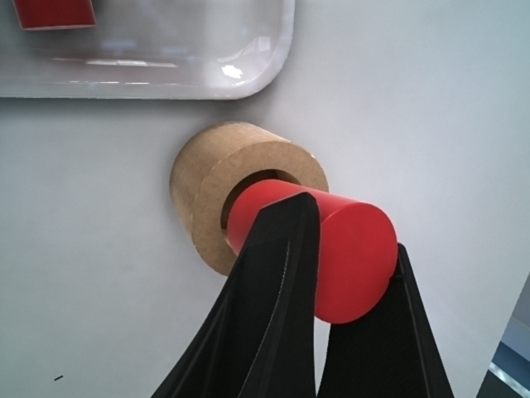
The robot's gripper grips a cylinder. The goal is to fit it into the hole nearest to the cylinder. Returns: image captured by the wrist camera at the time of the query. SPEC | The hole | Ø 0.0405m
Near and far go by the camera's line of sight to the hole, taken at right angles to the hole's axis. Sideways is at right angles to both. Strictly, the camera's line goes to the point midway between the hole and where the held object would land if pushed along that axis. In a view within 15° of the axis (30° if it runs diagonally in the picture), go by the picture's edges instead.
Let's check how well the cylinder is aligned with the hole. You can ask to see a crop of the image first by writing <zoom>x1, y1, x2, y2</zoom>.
<zoom>120, 110, 390, 380</zoom>
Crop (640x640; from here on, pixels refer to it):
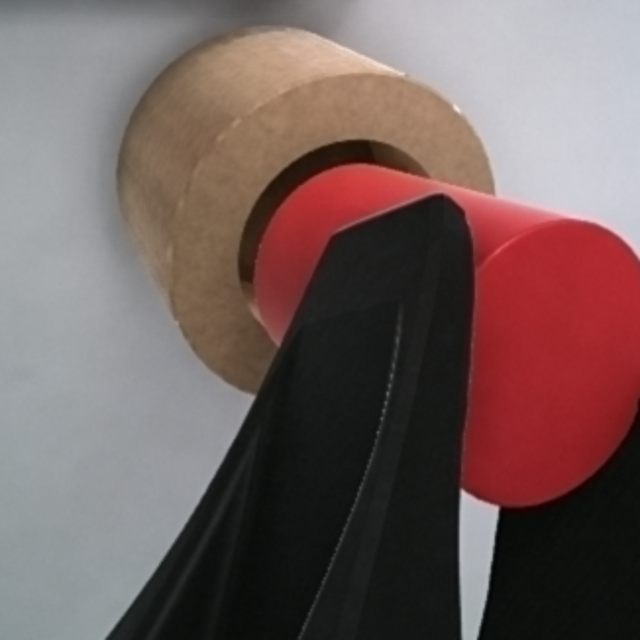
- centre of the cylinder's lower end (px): (351, 268)
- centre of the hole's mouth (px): (345, 248)
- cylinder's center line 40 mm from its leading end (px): (504, 343)
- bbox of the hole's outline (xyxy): [238, 139, 443, 348]
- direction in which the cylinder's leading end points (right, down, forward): [-0.47, -0.18, 0.86]
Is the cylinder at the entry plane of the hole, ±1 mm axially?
no
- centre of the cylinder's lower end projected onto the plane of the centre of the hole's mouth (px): (321, 240)
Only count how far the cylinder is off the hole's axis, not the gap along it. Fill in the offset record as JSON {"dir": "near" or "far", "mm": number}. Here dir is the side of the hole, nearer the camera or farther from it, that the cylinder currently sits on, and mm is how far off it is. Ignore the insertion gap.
{"dir": "near", "mm": 4.9}
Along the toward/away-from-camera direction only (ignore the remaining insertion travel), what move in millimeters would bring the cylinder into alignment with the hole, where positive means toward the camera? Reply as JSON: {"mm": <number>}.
{"mm": -4.9}
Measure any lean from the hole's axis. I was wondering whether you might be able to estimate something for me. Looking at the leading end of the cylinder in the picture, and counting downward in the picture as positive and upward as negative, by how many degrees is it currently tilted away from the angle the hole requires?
+9°
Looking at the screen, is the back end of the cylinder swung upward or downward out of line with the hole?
upward
